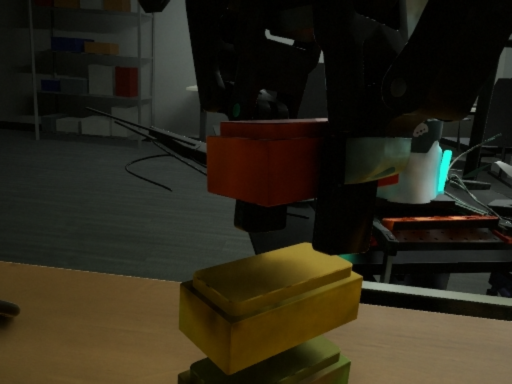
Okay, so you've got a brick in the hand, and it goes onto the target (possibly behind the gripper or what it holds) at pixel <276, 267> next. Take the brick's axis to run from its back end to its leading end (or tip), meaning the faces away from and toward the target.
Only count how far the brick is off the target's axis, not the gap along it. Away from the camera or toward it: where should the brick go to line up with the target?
Toward it

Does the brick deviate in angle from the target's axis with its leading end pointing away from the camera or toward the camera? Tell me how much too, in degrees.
toward, 5°

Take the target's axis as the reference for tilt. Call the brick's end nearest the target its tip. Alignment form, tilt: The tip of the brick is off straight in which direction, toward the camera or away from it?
The tip is off straight by 5° toward the camera.

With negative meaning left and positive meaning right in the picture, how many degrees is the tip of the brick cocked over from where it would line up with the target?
5°

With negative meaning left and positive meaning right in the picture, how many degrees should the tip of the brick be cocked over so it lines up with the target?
-5°
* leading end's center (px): [307, 187]
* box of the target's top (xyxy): [188, 240, 356, 305]
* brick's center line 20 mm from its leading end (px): [307, 130]
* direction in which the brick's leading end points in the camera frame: [0.01, 0.98, 0.18]
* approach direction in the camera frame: [-0.07, 0.96, 0.28]
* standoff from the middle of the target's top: 31.2 mm
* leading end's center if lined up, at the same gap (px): [283, 186]
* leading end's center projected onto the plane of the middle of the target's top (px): [299, 268]
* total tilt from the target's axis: 7°
